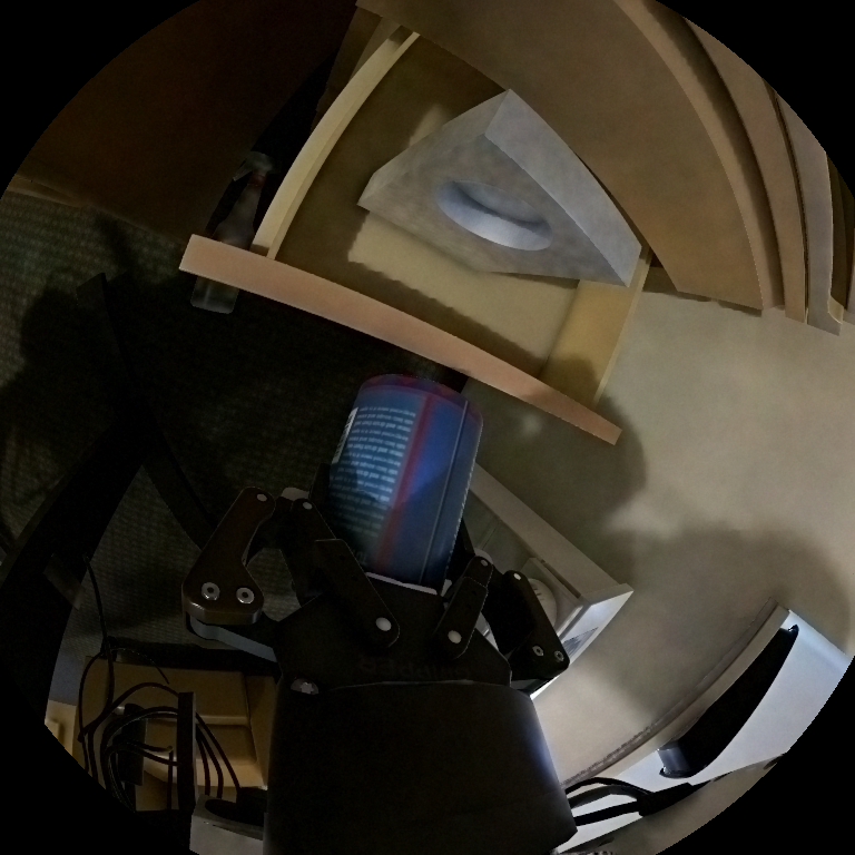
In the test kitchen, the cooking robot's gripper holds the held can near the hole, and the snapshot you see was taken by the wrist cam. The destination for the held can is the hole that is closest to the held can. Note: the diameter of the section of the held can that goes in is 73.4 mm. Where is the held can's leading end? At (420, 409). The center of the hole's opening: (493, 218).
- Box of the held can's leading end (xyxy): [360, 372, 483, 437]
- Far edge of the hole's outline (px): (484, 238)
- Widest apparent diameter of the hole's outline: 127 px
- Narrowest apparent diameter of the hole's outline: 51 px
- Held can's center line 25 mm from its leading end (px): (408, 449)
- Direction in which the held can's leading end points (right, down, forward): [0.26, -0.89, 0.38]
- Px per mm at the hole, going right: 1.7
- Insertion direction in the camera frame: [0.39, -0.89, -0.21]
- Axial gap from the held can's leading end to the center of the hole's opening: 122.0 mm
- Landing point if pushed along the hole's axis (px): (503, 223)
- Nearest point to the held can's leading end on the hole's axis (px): (410, 405)
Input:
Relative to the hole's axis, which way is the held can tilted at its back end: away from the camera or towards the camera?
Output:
Towards
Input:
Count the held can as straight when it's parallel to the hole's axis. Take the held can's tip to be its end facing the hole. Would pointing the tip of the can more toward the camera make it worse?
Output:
No
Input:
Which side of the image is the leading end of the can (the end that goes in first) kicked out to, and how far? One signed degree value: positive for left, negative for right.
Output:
5.1°
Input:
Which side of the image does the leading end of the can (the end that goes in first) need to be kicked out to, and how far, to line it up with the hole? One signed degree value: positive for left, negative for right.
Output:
-5.1°
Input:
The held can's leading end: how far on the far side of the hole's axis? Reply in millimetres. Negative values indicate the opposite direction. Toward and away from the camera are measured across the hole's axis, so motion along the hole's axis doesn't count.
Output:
0.6
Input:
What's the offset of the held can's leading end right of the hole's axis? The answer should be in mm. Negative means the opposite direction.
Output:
6.5
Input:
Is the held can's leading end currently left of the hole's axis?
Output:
No
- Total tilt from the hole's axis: 35.2°
